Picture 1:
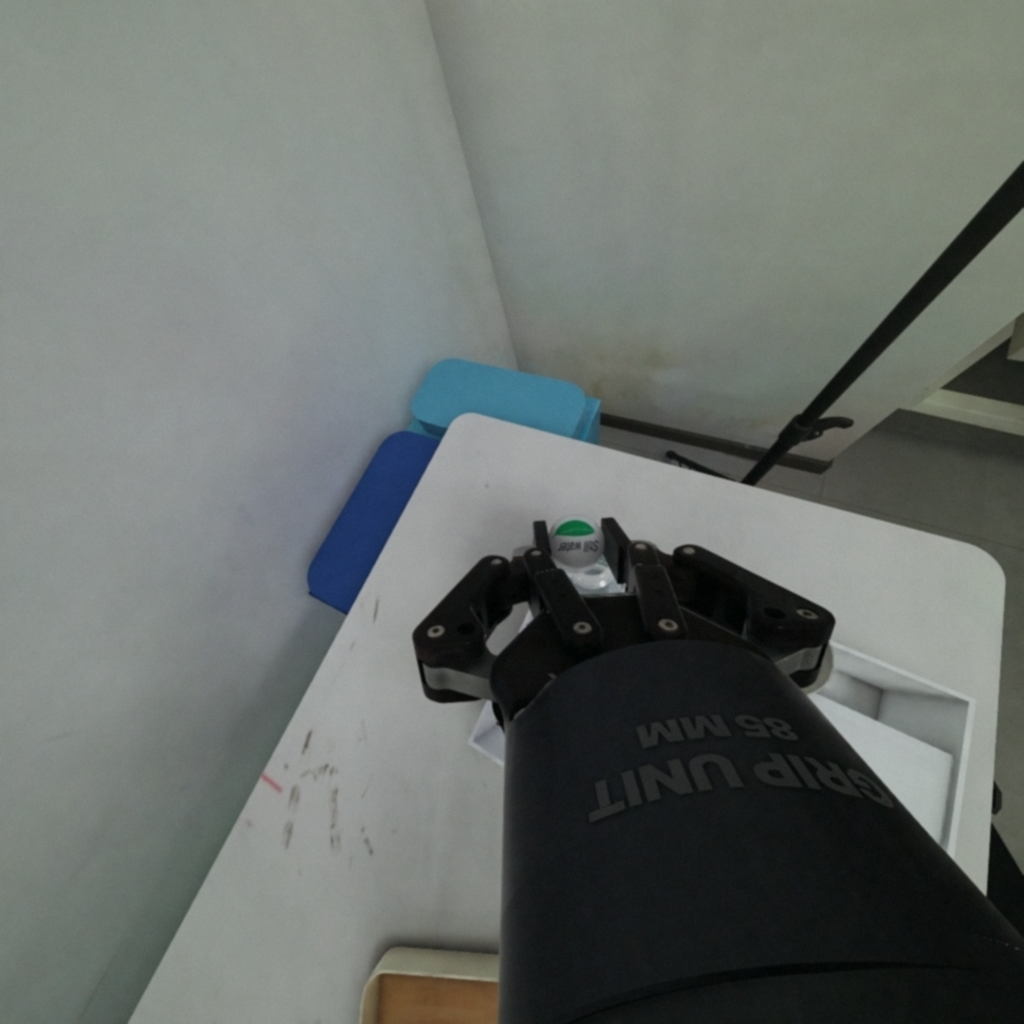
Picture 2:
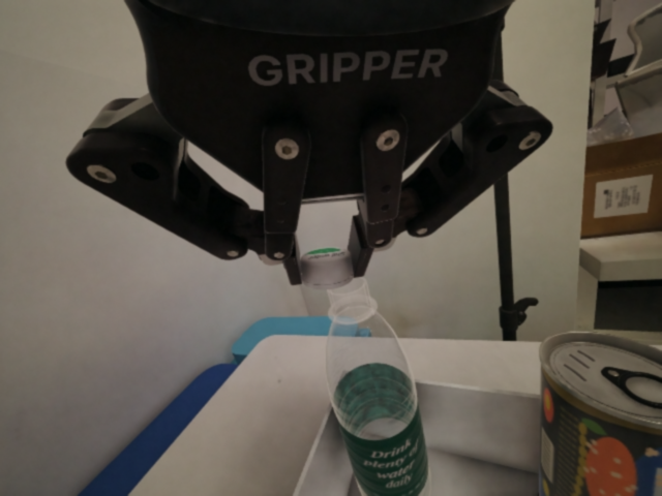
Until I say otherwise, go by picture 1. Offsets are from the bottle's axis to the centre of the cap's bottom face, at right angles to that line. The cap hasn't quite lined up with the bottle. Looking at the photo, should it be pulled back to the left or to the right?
It should be pulled back to the right.
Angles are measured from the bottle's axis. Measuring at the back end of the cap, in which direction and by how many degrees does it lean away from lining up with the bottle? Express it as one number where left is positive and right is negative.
-9°
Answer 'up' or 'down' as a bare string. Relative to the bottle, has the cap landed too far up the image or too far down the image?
up
